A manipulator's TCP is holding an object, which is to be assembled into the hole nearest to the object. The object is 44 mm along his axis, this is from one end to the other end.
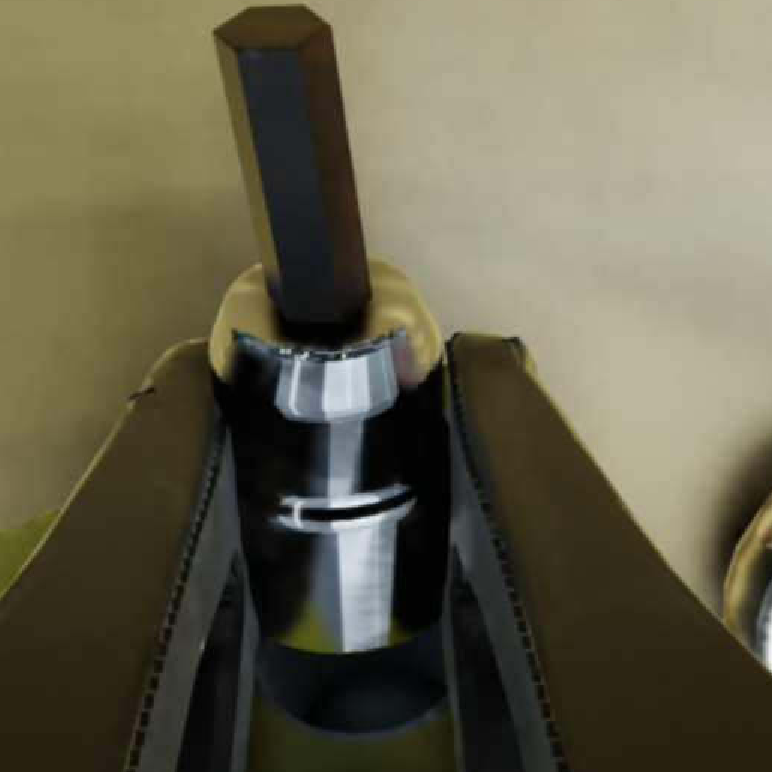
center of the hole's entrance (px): (356, 633)
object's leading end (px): (343, 578)
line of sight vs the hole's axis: 23 degrees
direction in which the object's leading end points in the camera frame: [0.05, 0.75, 0.66]
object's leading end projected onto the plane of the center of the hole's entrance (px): (360, 633)

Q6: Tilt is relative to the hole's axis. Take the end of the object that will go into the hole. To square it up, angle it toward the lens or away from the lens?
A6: Away from the lens

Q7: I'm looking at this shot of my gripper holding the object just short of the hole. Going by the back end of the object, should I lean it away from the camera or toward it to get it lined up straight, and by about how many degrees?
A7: Toward the camera, 14°

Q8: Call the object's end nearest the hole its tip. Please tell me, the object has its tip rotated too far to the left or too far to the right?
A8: Too far to the left.

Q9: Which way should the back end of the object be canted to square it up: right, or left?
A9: It should be canted left.

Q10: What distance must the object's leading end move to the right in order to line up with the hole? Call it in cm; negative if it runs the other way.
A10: -0.02

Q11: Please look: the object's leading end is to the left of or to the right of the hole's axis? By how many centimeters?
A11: right, 0.02 cm
